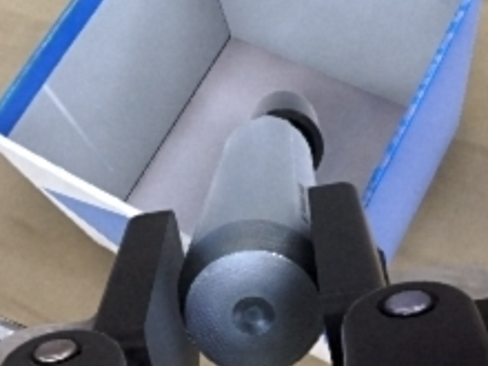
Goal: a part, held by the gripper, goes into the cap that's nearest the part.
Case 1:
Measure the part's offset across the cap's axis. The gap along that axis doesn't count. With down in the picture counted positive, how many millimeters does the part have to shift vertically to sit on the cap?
3.2 mm

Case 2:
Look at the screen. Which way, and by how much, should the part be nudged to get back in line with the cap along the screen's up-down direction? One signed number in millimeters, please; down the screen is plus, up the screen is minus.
+3.2 mm

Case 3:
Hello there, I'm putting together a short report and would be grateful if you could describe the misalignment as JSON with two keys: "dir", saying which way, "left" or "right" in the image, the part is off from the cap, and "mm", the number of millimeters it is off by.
{"dir": "left", "mm": 3.9}

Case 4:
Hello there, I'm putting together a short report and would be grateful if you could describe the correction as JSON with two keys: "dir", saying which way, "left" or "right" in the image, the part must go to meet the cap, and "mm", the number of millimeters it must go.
{"dir": "right", "mm": 3.9}

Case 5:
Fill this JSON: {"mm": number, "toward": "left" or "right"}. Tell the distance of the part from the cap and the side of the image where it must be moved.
{"mm": 3.9, "toward": "right"}

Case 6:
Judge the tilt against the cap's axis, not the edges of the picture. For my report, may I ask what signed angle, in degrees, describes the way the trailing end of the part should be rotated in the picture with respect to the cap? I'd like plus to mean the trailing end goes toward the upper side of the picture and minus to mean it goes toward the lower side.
-3°

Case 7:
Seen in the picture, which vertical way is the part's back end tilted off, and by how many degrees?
Up, 3°
